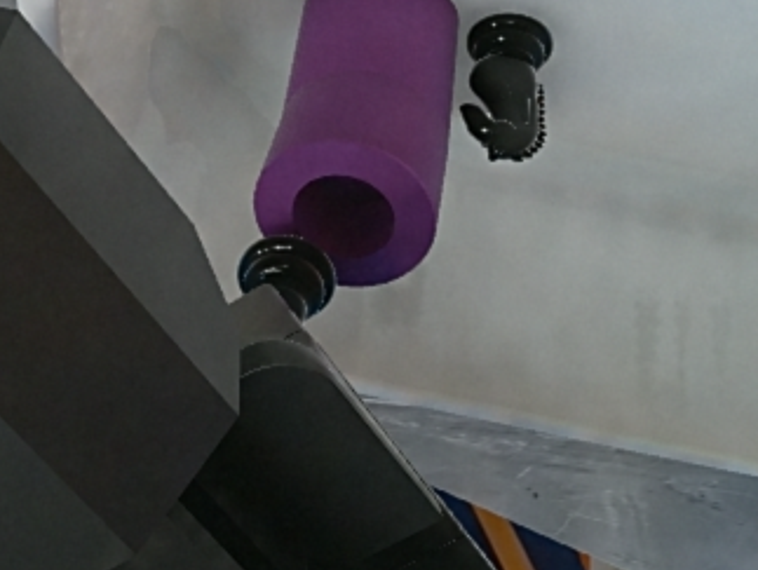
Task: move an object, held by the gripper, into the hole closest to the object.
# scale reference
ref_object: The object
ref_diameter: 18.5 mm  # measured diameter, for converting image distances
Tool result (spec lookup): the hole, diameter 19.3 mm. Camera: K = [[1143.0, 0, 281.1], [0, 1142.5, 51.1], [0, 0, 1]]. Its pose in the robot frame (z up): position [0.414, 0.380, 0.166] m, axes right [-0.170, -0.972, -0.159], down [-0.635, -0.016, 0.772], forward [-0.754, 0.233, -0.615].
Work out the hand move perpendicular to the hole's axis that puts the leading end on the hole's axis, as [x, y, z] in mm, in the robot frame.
[8.9, -10.4, -3.3]
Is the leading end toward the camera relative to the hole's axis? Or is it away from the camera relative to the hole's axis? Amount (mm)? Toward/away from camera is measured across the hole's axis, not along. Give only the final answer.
Away, 12.1 mm
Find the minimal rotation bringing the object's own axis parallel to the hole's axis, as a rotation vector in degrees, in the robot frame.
[-3, -2, 1]
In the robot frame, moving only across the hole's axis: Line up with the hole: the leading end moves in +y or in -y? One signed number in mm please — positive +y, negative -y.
-10.4
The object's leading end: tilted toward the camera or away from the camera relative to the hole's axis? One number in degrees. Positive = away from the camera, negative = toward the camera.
3
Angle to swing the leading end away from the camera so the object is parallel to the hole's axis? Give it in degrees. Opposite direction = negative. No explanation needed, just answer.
-3
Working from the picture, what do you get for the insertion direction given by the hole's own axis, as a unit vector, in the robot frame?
[-0.35, 0.00, -0.94]
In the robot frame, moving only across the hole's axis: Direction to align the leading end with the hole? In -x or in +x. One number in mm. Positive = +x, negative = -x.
8.9
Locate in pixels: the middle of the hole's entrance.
(343, 217)
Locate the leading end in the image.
(287, 272)
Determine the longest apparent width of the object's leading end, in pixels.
99 px
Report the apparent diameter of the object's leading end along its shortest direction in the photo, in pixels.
77 px
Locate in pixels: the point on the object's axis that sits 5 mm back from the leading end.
(283, 289)
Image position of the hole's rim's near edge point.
(355, 177)
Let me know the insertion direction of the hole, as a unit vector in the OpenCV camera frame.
[0.21, -0.50, 0.84]
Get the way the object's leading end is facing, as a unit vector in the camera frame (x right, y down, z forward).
[0.16, -0.46, 0.87]
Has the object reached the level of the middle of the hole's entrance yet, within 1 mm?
No
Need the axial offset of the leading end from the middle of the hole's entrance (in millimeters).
5.2 mm
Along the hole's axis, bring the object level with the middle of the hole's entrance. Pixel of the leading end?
(293, 254)
